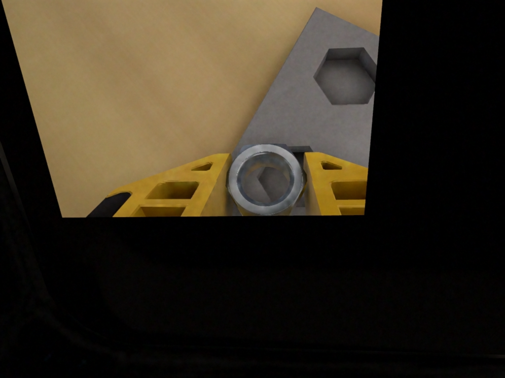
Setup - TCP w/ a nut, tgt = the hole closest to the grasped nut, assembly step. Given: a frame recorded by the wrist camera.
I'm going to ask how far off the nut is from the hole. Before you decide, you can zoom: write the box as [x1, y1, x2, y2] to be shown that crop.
[140, 80, 380, 320]
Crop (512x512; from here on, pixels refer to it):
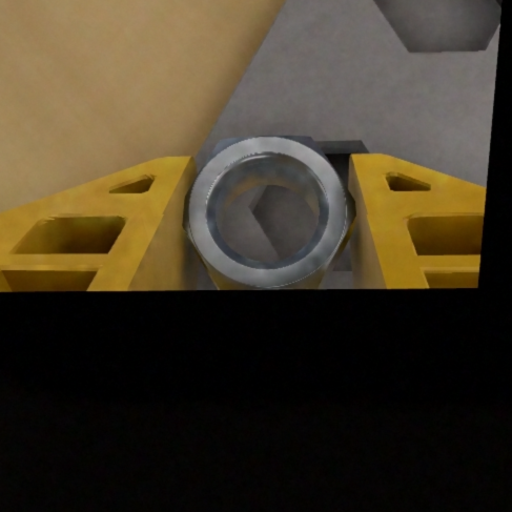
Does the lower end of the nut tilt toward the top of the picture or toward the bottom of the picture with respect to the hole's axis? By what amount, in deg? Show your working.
Lower end at (269, 233)
10 mm back along its center line: (267, 212)
If it were straight, that would be at (268, 222)
The difference has a component of 10.0 px toward the top of the picture
At about 7.17 px/mm, that's 10.0 / 7.17 = 1.4 mm
Its tail end leans asin(1.4 / 10) = 8° that way, so its lower end points toward the bottom of the picture
Answer: 8 degrees down
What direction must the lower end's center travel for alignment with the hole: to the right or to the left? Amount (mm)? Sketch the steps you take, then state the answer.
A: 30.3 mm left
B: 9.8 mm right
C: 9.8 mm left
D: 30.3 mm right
Lower end at (269, 233), hole at (325, 205)
Gap along the axis ≈ 19.8 mm
Pushed straight in, it lands at (270, 249)
Its miss has a component of 55.5 px to the left
Scale that way ≈ 5.65 px/mm
Offset = 55.5 / 5.65 = 9.8 mm
Answer: B
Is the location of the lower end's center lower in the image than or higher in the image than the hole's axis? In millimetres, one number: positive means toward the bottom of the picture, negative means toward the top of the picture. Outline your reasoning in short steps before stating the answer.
Lower end at (269, 233), hole at (325, 205)
Gap along the axis ≈ 19.8 mm
Pushed straight in, it lands at (270, 249)
Its miss has a component of 43.2 px toward the bottom of the picture
Scale that way ≈ 5.57 px/mm
Offset = 43.2 / 5.57 = 7.8 mm
Answer: 7.8
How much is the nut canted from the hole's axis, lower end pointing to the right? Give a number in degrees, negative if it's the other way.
1
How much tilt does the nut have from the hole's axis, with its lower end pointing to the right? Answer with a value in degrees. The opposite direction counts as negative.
1
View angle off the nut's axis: 16 degrees
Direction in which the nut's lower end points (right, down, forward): [0.07, 0.28, 0.96]
